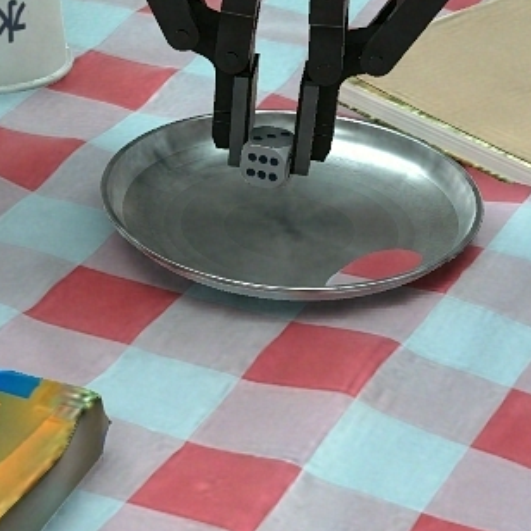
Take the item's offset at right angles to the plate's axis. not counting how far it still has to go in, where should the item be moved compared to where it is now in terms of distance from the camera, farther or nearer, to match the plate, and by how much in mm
nearer, 7 mm
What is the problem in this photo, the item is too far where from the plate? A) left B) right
A
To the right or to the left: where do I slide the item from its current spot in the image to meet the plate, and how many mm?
To the right, 9 mm
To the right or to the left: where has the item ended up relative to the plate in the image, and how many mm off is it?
To the left, 9 mm
